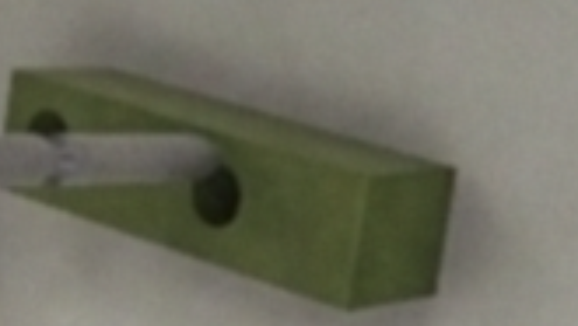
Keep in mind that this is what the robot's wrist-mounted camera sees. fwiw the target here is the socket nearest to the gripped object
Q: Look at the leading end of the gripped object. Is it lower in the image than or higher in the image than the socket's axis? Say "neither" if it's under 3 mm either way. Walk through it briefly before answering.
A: Leading end at [213, 157], socket at [216, 195]
Gap along the axis ≈ 0.5 mm
Pushed straight in, it lands at [215, 157]
Its miss has a component of 37.5 px toward the top of the picture
Scale that way ≈ 7.46 px/mm
Offset = 37.5 / 7.46 = 5.0 mm
Answer: Higher
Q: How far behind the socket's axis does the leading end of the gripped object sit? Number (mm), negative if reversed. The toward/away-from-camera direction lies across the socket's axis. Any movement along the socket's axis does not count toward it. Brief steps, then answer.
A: Leading end at [213, 157], socket at [216, 195]
Gap along the axis ≈ 0.5 mm
Pushed straight in, it lands at [215, 157]
Its miss has a component of 2.2 px toward the viewer
Scale that way ≈ 5.6 px/mm
Offset = 2.2 / 5.6 = 0.4 mm
Answer: -0.4
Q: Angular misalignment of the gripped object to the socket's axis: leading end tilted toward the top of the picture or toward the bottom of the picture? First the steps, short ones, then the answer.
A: Leading end at [213, 157]
30 mm back along its center line: [58, 159]
If it were straight, that would be at [45, 168]
The difference has a component of 7.3 px toward the top of the picture
At about 8.31 px/mm, that's 7.3 / 8.31 = 0.9 mm
Its tail end leans asin(0.9 / 30) = 2° that way, so its leading end points toward the bottom of the picture
Answer: Down
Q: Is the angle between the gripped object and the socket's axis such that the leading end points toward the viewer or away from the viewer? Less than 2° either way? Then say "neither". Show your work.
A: If it were straight, the gripped object would be seen about 42° from end-on
It's seen about 38° from end-on
Its tail end leans 42 - 38 = 4° toward the viewer, so its leading end points away from the viewer
Answer: Away
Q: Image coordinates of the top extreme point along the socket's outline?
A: [213, 162]
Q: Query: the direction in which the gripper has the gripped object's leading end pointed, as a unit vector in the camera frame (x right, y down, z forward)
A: [0.49, 0.01, 0.87]
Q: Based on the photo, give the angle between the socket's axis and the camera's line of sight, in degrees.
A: 42°
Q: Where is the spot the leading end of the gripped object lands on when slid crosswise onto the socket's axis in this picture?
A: [214, 195]
